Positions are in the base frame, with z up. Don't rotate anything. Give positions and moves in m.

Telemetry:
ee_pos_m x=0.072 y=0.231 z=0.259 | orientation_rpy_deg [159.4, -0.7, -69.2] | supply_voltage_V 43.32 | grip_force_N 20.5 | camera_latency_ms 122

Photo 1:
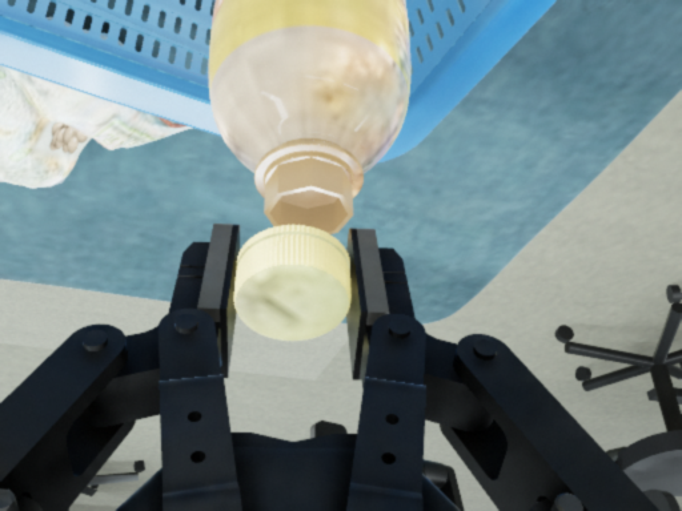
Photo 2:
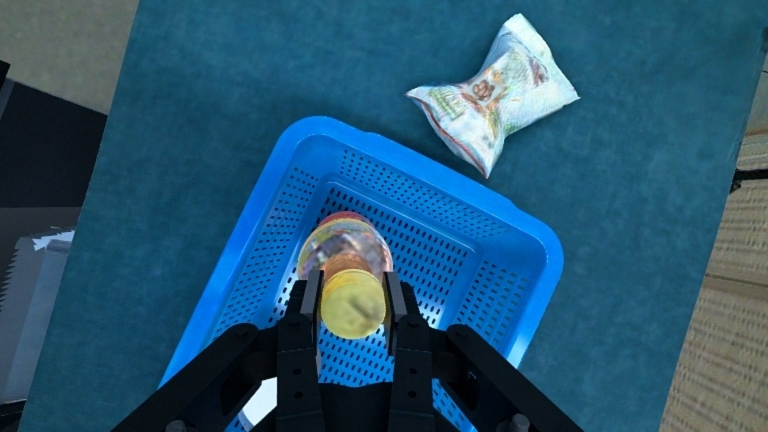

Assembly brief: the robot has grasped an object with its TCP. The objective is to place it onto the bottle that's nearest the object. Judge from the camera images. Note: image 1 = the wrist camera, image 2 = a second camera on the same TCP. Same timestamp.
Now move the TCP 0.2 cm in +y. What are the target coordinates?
x=0.072 y=0.233 z=0.259
